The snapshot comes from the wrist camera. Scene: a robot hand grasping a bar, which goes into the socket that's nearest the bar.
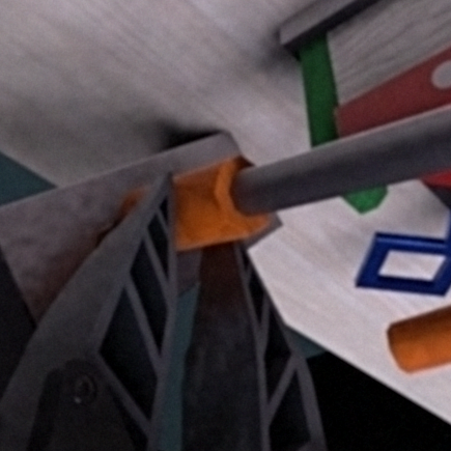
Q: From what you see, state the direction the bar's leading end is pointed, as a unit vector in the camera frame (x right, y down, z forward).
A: [-0.63, 0.31, 0.71]
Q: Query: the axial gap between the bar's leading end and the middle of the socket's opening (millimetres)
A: 3.9 mm
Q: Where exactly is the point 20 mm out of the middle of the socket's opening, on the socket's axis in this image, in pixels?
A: [175, 226]
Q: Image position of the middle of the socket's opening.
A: [124, 256]
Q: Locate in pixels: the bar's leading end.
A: [144, 221]
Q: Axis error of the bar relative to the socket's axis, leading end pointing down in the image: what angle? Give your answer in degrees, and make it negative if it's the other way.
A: -10
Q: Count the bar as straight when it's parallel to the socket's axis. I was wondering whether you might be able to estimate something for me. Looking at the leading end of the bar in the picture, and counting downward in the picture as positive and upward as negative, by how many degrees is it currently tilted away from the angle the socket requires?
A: -10°
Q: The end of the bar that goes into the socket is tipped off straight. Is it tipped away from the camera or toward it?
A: away
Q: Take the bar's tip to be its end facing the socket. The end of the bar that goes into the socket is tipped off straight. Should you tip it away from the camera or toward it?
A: toward
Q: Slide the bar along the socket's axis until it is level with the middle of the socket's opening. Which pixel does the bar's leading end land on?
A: [135, 227]
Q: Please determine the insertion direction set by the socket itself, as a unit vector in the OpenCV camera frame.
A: [-0.67, 0.52, 0.53]
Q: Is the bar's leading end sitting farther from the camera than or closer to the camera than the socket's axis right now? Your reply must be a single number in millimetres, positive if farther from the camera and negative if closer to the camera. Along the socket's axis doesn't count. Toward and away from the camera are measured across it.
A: 9.1
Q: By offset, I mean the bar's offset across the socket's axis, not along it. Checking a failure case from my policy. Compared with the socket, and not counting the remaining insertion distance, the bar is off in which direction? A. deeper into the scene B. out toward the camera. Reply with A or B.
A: A
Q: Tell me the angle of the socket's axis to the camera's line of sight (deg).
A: 44 degrees
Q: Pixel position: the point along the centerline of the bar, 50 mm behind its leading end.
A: [282, 183]
